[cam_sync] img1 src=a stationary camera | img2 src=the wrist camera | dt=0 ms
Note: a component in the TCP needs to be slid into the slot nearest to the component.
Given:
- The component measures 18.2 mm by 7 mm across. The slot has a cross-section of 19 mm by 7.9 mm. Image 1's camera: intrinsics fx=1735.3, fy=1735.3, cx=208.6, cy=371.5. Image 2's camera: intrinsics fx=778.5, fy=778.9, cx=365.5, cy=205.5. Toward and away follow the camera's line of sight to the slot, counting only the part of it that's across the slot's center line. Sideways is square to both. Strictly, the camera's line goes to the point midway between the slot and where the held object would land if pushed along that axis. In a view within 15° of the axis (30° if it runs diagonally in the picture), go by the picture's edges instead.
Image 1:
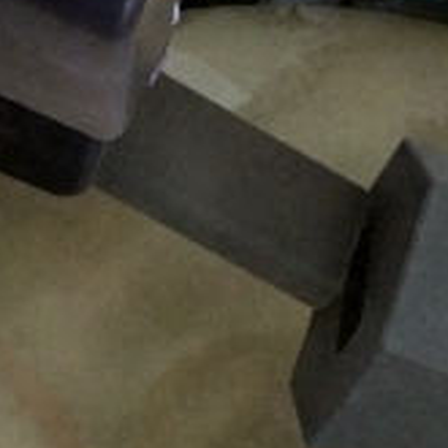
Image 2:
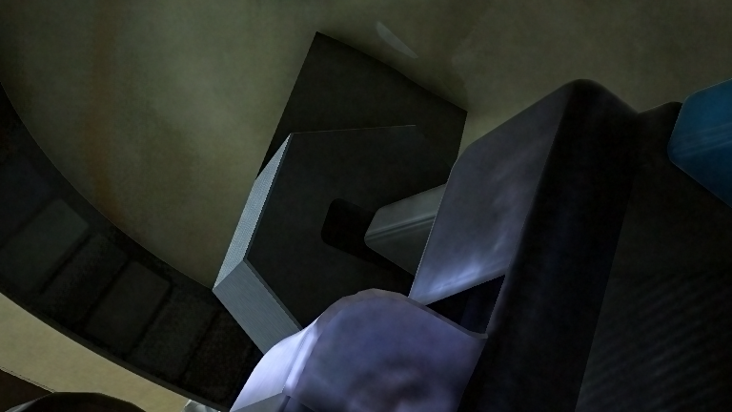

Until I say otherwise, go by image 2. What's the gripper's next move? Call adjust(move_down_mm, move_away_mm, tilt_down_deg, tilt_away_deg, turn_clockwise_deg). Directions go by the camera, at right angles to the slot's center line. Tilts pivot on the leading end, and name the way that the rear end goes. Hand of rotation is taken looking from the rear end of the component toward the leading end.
adjust(-4.4, -3.1, -8, 2, -7)
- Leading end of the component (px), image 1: [347, 252]
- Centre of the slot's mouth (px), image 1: [354, 288]
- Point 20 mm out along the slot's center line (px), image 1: [212, 233]
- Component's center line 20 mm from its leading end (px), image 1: [216, 178]
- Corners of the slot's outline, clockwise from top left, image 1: [374, 219], [360, 324], [334, 360], [349, 256]
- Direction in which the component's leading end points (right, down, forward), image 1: [0.86, 0.47, 0.20]
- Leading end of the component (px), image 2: [415, 253]
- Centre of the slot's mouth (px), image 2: [380, 241]
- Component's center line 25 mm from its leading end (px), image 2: [505, 233]
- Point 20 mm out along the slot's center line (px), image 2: [437, 204]
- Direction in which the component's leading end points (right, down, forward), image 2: [-0.40, 0.16, 0.90]
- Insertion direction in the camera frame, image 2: [-0.36, 0.28, 0.89]
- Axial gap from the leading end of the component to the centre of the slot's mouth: 2 mm
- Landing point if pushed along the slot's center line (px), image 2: [410, 256]
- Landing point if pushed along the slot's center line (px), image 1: [360, 257]

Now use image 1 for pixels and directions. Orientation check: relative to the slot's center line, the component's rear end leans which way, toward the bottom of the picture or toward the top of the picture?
Up

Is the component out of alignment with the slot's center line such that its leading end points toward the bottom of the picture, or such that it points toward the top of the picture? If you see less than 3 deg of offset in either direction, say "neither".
Down

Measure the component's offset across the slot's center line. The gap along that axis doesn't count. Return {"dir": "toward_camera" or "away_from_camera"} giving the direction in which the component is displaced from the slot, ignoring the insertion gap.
{"dir": "away_from_camera"}

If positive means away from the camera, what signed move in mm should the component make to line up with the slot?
-4 mm
